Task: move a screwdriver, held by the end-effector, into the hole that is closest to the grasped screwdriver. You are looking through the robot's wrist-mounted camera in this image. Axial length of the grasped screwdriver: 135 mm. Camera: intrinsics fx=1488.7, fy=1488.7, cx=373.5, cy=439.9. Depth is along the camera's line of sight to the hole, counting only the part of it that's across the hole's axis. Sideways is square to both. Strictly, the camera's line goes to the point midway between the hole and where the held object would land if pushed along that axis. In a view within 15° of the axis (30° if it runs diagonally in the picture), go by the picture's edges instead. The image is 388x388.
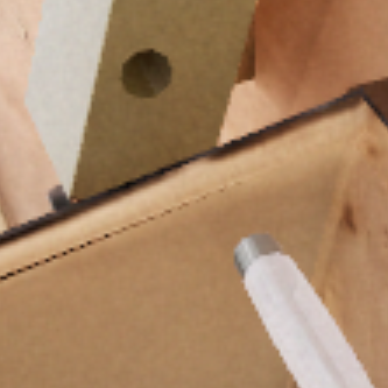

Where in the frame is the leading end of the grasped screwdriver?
(254, 251)

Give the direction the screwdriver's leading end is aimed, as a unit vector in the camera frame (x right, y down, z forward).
[-0.40, -0.66, 0.63]

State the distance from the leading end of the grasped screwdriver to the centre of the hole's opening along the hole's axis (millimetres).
70.6

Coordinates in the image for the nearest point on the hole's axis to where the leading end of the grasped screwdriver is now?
(249, 249)

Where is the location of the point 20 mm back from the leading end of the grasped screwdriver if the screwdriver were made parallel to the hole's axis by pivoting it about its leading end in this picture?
(291, 312)

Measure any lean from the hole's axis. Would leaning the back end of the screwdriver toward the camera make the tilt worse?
No

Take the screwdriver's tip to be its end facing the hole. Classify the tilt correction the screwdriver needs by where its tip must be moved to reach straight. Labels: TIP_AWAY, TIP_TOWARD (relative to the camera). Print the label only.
TIP_AWAY

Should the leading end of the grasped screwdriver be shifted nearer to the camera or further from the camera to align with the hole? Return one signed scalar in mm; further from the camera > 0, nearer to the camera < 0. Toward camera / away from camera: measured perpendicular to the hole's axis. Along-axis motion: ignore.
-1.0

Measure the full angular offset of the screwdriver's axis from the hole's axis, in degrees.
4
